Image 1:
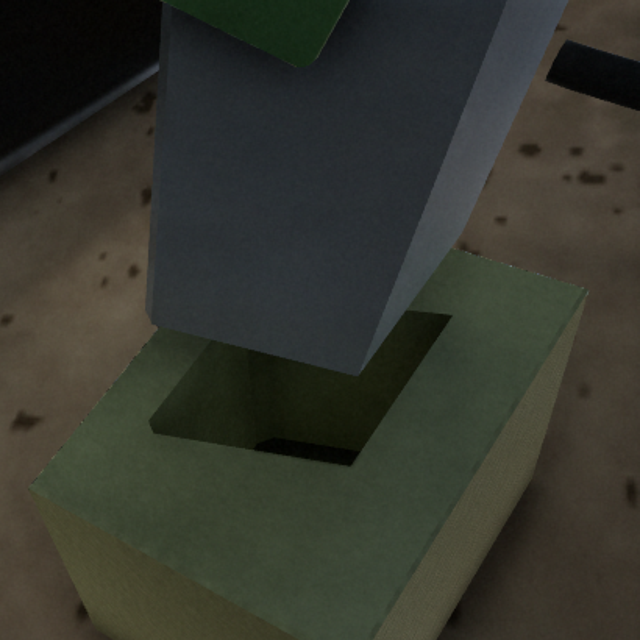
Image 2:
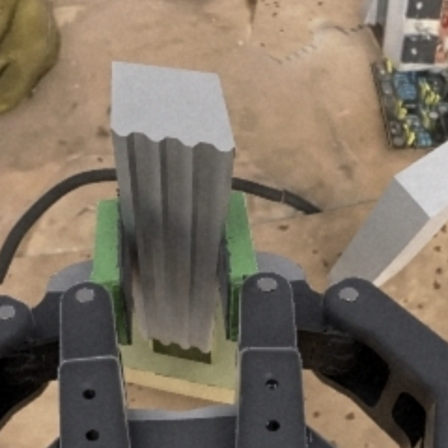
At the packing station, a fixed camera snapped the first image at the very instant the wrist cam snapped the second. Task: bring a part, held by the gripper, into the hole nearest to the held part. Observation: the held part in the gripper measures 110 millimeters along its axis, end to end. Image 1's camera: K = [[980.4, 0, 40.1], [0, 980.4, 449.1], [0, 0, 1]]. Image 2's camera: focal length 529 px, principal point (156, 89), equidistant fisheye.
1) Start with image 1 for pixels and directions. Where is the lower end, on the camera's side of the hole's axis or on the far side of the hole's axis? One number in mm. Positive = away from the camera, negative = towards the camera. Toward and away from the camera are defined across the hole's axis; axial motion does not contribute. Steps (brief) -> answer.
Image 1: lower end at (303, 274), hole at (296, 372)
Image 2: lower end at (171, 315), hole at (181, 325)
Let g be the gap along the axis, d the offset away from image 1's camera, and s the offset to the right in image 1
s ≈ 1.4 mm
In image 1 it looks 12.8 mm out along the axis: 0.61 g + 0.79 d - 0.01 s = 12.8
In image 2 it looks -3.7 mm across the axis (right is positive): -0.94 d - 0.35 s = -3.7
Solving: g = 16.6 mm, d = 3.4 mm
So: 3.4

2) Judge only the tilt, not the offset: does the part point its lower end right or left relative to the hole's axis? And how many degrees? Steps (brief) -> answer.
Lower end at (303, 274)
30 mm back along its center line: (352, 89)
If it were straight, that would be at (295, 81)
The difference has a component of 56.3 px right
At about 9.81 px/mm, that's 56.3 / 9.81 = 5.7 mm
Its back end leans asin(5.7 / 30) = 11° that way, so its lower end points left
So: 11 degrees left

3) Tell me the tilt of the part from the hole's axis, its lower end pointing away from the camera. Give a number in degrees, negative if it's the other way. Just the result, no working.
4
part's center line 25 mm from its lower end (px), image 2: (171, 283)
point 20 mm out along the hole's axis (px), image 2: (181, 313)
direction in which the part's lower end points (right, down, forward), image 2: [0.03, 0.78, 0.62]
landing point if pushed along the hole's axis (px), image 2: (172, 325)
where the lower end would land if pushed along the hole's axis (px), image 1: (306, 353)

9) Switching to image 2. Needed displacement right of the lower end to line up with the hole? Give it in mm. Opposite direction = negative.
3.7
